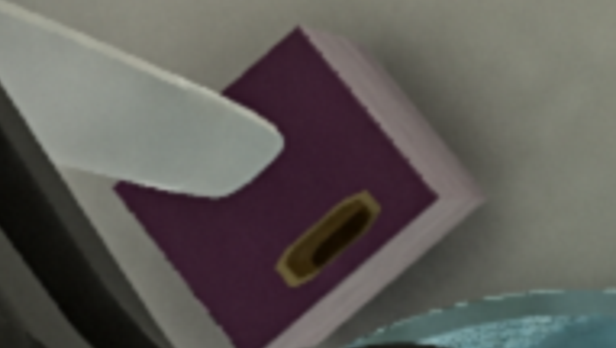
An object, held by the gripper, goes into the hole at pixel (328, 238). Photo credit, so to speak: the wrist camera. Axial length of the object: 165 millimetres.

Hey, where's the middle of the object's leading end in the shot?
(255, 165)
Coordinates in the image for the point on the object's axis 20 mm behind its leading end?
(175, 136)
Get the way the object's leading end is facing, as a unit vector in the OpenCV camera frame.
[0.34, 0.26, 0.90]
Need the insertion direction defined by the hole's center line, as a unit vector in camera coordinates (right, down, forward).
[0.23, 0.14, 0.96]
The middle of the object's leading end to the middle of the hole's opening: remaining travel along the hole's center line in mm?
Unclear when looking along the axis: probably 17 to 45 mm. A side view would settle it.
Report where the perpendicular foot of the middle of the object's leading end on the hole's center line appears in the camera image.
(254, 245)
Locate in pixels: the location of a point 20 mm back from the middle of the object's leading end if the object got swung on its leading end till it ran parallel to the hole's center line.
(199, 163)
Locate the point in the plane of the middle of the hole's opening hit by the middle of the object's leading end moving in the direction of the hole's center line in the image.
(328, 167)
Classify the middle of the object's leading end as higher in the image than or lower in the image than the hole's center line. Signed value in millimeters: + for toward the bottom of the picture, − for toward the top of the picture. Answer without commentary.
-8
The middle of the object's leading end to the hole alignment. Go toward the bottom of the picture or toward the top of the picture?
Down
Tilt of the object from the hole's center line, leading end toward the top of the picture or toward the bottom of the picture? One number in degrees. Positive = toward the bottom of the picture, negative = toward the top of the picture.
7.5
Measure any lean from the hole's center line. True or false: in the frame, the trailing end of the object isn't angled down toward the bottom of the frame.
True
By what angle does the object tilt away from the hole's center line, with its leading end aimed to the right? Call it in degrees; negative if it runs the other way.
7.2
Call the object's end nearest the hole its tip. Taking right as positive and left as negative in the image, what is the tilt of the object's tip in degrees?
7.2°
